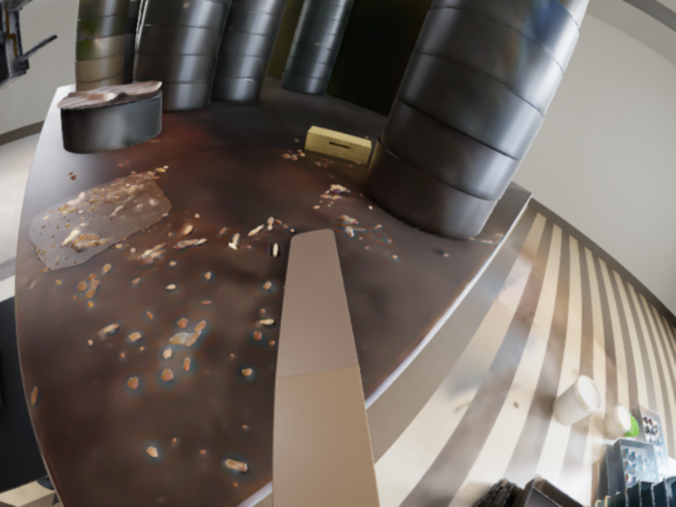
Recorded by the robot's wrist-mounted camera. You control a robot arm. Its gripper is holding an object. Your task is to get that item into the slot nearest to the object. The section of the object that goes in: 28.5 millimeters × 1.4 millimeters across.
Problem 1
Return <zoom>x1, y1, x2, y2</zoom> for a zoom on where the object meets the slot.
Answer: <zoom>150, 70, 470, 390</zoom>
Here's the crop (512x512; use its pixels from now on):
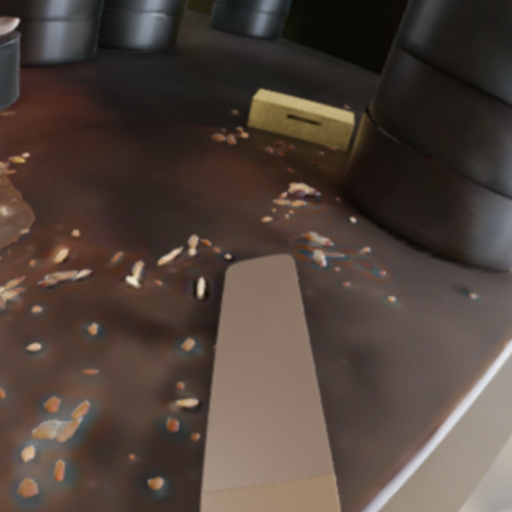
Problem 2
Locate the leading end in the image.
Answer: (259, 258)
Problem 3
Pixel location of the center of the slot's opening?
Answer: (304, 120)
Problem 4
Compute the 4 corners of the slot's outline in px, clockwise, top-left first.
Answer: (287, 114), (322, 123), (321, 126), (286, 117)
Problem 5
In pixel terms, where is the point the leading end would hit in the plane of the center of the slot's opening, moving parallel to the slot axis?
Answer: (302, 117)
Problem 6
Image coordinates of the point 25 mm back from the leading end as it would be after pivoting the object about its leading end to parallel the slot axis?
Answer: (249, 294)
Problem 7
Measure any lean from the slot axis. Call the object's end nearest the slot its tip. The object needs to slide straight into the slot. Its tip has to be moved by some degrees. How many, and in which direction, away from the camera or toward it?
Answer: 9 degrees, toward the camera.
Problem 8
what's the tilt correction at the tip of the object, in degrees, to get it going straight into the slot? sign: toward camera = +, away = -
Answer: +9°
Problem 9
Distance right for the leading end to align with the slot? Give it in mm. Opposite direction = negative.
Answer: +2.7
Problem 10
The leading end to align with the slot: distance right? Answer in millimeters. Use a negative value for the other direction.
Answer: +2.7
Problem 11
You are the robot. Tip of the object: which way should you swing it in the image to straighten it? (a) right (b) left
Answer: a
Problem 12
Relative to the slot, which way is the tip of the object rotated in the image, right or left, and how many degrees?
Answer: Left, 7 degrees
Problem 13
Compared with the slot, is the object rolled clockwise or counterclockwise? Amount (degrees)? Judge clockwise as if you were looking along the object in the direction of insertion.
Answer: 23° counterclockwise
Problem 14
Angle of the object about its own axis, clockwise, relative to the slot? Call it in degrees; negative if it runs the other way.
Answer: -23
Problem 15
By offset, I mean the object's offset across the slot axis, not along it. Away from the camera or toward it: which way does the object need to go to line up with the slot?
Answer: away
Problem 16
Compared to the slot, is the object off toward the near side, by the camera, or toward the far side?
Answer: Toward the near side, 2.2 mm.
